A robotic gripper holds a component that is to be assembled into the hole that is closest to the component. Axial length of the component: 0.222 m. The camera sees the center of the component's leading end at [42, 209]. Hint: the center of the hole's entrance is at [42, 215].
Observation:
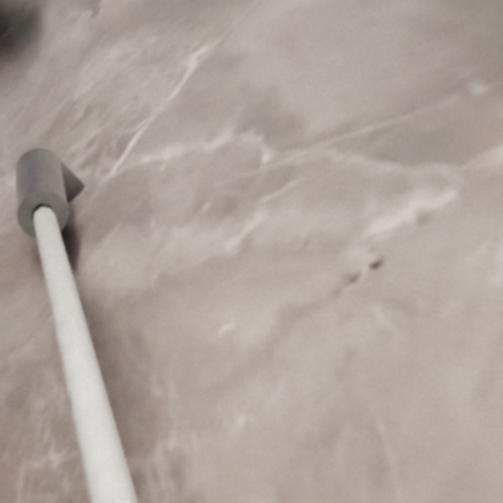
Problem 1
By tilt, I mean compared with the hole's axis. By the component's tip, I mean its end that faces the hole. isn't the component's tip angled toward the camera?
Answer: no
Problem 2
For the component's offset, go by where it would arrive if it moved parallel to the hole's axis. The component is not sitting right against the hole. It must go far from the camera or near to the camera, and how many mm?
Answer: Far from the camera, by 3 mm.
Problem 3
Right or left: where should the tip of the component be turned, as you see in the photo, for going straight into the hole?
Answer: right
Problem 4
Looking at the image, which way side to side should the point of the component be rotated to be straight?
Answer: Right
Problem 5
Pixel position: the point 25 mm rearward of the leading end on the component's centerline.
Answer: [49, 237]
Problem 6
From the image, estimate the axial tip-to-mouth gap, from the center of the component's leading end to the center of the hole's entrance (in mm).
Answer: 2
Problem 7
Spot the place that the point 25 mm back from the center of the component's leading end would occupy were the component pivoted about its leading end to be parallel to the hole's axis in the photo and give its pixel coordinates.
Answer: [45, 248]
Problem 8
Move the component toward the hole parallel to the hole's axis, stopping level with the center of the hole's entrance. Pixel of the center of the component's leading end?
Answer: [41, 206]
